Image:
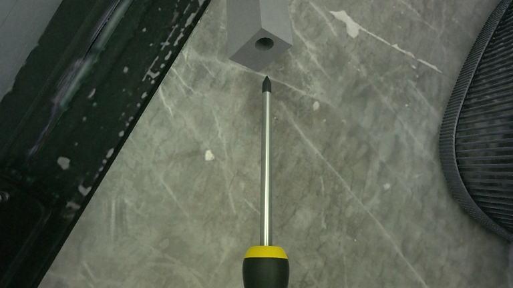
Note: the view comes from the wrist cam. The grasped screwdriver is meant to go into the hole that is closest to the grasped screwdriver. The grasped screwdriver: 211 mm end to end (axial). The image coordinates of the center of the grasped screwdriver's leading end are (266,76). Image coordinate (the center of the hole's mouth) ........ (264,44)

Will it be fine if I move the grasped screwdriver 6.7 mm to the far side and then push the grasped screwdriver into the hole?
No. That move goes the wrong way. Tilt the grasped screwdriver's rear end 4 degrees right and 5 degrees to the far side, pivoting on its leading end. Shift the grasped screwdriver 6.7 mm to the near side. Then push it straight in.
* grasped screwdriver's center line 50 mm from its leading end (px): (266,148)
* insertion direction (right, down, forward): [-0.06, -0.93, 0.37]
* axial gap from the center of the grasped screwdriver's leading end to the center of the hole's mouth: 19.2 mm
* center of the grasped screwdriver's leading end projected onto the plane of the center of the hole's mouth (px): (264,51)
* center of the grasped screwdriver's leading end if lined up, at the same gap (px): (266,69)
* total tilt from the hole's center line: 6 degrees
